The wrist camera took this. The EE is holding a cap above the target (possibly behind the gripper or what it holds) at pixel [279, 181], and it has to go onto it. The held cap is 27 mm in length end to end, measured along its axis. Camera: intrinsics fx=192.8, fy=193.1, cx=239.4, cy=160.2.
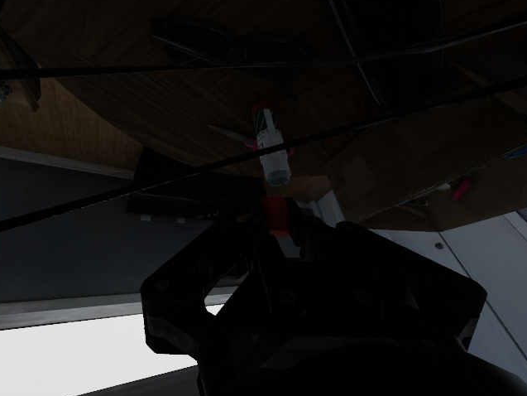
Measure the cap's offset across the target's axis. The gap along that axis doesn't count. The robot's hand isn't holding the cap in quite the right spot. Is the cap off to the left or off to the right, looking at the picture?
It's off to the left.

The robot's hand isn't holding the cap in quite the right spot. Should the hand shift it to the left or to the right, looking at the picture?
It should shift it to the right.

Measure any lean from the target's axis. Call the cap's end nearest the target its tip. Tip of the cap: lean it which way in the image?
Left

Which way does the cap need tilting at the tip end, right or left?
Left
